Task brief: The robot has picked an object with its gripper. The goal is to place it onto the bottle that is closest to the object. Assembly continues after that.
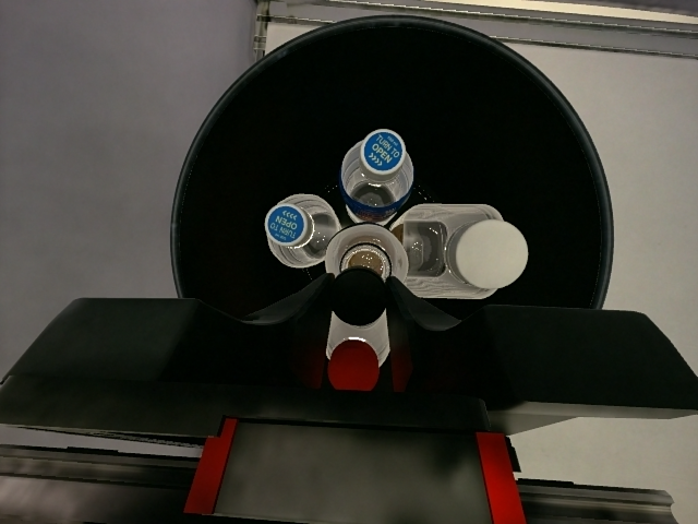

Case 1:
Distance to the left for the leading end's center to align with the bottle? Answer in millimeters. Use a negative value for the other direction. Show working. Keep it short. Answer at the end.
Leading end at [358, 293], bottle at [365, 270]
Gap along the axis ≈ 1.5 mm
Pushed straight on, it lands at [358, 292]
Its miss has a component of 6.1 px to the left
Scale that way ≈ 1.83 px/mm
Offset = 6.1 / 1.83 = 3.3 mm
Final answer: -3.3
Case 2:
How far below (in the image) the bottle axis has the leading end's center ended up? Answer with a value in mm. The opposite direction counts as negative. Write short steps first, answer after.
Leading end at [358, 293], bottle at [365, 270]
Gap along the axis ≈ 1.5 mm
Pushed straight on, it lands at [358, 292]
Its miss has a component of 22.0 px toward the bottom of the picture
Scale that way ≈ 1.82 px/mm
Offset = 22.0 / 1.82 = 12.1 mm
Final answer: 12.1
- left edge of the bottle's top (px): [342, 270]
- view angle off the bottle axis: 6 degrees
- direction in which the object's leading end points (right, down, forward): [0.07, -0.09, 0.99]
